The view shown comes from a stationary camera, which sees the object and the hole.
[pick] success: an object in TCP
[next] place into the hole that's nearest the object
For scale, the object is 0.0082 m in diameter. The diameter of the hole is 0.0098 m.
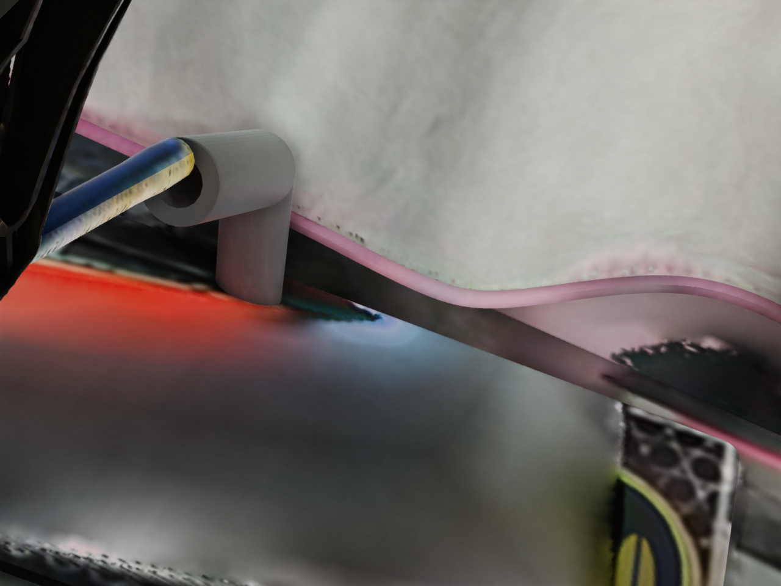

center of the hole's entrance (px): (178, 182)
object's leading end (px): (175, 158)
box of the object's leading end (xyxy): [156, 137, 194, 178]
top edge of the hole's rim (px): (174, 156)
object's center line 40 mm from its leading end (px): (62, 219)
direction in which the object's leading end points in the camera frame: [0.30, -0.34, 0.89]
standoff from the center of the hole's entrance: 2 mm
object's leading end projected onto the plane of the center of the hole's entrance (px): (179, 157)
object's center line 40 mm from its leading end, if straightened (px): (63, 172)
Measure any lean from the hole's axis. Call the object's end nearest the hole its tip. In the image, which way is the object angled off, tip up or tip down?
Tip up
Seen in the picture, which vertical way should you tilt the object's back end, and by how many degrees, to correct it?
Up, 11°
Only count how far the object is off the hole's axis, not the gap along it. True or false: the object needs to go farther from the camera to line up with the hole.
True
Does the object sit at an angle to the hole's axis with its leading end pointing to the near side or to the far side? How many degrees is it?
near side, 3°
